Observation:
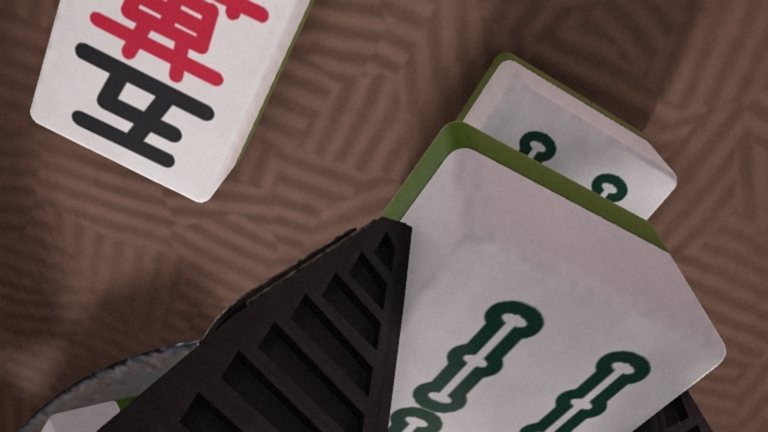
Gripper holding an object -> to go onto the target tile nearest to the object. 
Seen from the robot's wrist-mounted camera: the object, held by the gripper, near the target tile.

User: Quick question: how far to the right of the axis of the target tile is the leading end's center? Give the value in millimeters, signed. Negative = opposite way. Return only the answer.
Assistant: -11.2

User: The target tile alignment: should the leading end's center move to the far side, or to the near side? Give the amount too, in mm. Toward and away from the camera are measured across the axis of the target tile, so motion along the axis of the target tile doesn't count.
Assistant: 5.5 mm to the far side

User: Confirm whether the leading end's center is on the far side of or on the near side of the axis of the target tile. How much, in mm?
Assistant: 5.5 mm to the near side

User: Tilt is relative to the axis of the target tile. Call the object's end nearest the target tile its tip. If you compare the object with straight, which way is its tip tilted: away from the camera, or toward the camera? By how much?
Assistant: Toward the camera, 9 degrees

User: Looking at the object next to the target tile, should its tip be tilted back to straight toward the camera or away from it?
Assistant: Its tip should be tilted back away from the camera.

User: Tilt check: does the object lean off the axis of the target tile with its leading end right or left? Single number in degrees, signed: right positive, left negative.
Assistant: -4

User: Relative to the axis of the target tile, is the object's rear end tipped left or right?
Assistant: right

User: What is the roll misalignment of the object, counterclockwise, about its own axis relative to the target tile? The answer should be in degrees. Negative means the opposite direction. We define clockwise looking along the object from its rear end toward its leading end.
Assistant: -1
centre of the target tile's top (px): (518, 239)
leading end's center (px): (457, 290)
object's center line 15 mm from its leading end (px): (470, 365)
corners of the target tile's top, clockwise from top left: (515, 78), (686, 181), (521, 368), (371, 291)
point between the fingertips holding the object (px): (470, 327)
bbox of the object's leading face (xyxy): [283, 110, 658, 415]
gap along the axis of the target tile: 22.7 mm
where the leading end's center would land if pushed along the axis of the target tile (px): (454, 222)
